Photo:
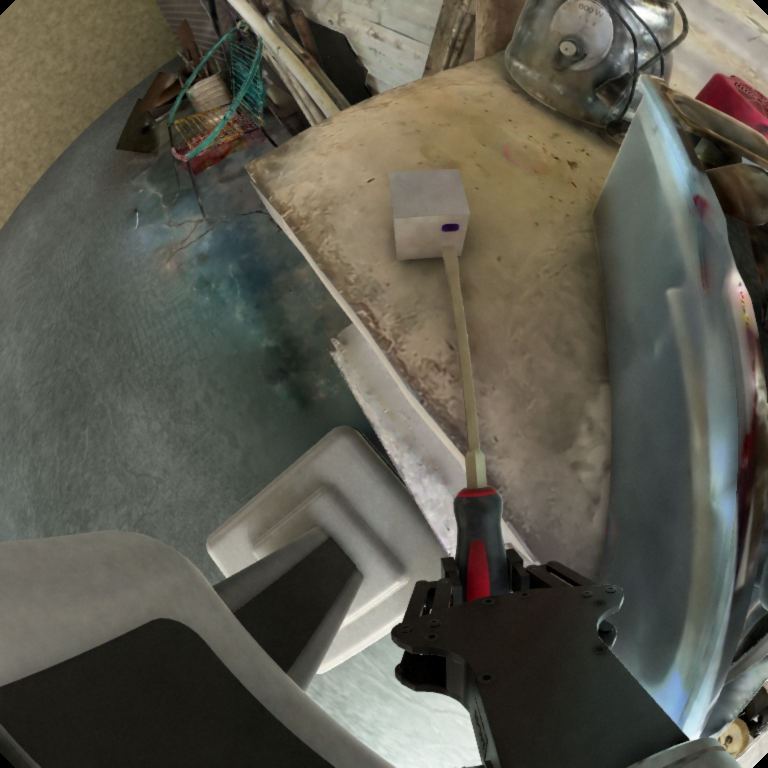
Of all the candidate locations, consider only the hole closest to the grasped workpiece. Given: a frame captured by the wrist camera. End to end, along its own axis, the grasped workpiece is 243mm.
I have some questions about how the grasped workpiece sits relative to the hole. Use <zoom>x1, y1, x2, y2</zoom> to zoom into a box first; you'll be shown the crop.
<zoom>390, 200, 490, 300</zoom>
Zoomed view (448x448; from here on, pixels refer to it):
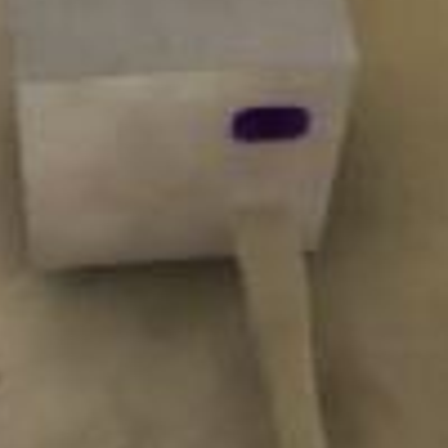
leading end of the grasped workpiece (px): (261, 207)
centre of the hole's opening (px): (271, 123)
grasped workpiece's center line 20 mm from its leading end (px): (282, 335)
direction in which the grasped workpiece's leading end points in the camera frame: [-0.07, -0.98, 0.20]
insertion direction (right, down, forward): [-0.07, -0.98, 0.21]
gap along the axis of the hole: 13.4 mm
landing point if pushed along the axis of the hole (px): (247, 128)
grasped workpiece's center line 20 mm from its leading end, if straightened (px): (283, 334)
